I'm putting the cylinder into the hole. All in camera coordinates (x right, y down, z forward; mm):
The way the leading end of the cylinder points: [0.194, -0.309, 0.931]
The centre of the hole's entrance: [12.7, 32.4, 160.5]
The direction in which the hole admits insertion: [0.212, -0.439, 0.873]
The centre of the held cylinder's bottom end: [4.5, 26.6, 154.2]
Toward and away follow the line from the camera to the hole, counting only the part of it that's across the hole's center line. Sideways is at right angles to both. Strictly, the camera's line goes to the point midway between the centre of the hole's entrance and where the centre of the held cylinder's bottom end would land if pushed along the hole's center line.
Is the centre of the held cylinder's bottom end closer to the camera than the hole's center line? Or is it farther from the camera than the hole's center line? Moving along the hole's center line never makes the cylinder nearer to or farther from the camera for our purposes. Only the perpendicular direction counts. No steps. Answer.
closer
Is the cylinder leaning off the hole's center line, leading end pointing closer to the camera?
no
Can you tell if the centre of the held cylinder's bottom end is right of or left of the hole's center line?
left
